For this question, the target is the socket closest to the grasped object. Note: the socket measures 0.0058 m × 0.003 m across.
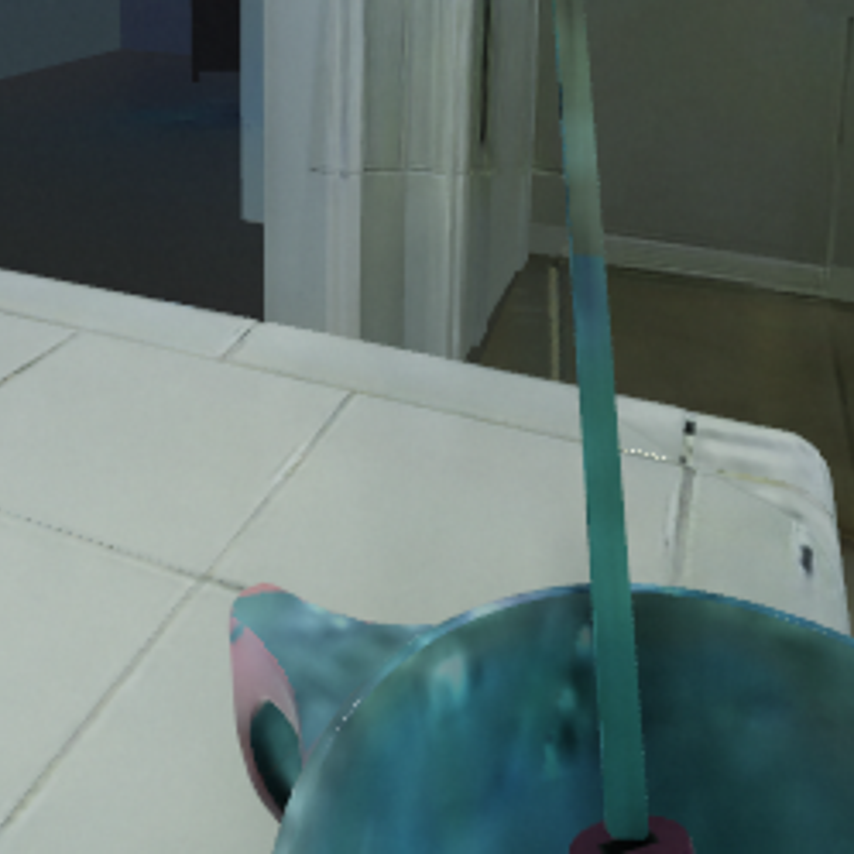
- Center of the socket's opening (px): (628, 843)
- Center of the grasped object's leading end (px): (627, 837)
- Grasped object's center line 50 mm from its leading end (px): (594, 373)
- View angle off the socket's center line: 68°
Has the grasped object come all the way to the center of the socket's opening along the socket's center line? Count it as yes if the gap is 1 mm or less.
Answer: Yes
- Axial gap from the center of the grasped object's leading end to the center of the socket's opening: 0.6 mm
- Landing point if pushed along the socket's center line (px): (629, 843)
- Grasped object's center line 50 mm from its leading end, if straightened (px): (518, 378)
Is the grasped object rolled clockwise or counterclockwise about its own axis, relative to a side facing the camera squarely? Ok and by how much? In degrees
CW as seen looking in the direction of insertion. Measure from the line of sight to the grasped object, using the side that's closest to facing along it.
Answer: Unclear from this view: probably between 16° clockwise and 21° counterclockwise. A closer look or another angle would help.
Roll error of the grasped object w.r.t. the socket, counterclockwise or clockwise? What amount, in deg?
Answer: Can't tell exactly from this view: probably between 25° clockwise and 13° counterclockwise. A closer look or another angle would help.
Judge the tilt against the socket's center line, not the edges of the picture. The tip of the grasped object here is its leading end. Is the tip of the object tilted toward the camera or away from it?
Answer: toward
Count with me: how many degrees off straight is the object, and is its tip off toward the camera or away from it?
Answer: 8 degrees, toward the camera.
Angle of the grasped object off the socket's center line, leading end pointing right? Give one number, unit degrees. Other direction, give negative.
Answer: -12
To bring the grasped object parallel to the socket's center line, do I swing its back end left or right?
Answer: Left
